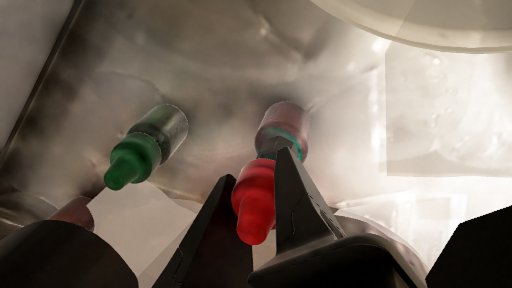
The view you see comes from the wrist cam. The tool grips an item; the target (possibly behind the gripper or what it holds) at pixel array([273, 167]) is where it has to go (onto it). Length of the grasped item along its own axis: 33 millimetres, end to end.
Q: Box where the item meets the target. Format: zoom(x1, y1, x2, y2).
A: zoom(190, 110, 340, 260)
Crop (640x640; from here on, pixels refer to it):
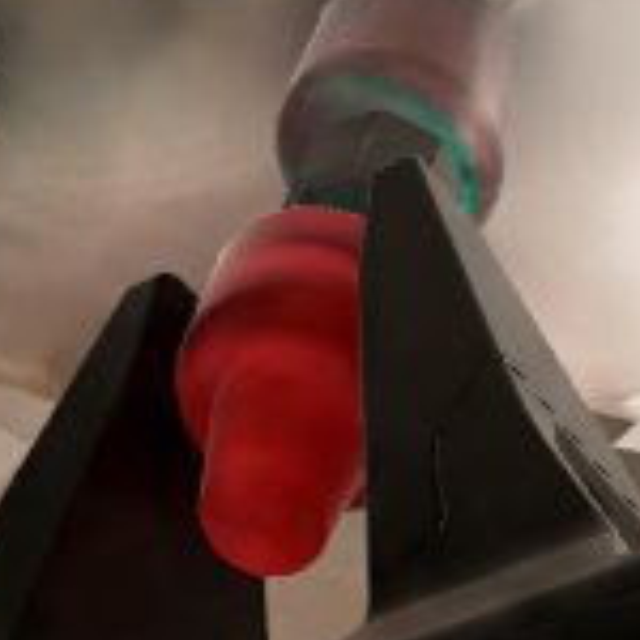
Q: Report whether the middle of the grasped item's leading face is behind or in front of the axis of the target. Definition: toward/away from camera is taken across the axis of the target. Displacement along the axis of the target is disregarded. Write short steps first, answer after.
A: Leading end at (331, 313), target at (356, 244)
Gap along the axis ≈ 17.3 mm
Pushed straight on, it lands at (364, 227)
Its miss has a component of 18.5 px toward the viewer
Scale that way ≈ 9.45 px/mm
Offset = 18.5 / 9.45 = 2.0 mm
=> in front
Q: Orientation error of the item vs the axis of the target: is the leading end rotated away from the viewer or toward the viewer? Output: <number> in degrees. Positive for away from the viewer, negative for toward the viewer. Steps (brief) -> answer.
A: Leading end at (331, 313)
30 mm back along its center line: (255, 507)
If it were straight, that would be at (257, 505)
The difference has a component of 3.0 px away from the viewer
At about 11.38 px/mm, that's 3.0 / 11.38 = 0.3 mm
Its tail end leans asin(0.3 / 30) = 1° that way, so its leading end points toward the viewer
=> -1
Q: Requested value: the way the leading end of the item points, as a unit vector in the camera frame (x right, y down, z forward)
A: [0.21, -0.39, 0.90]
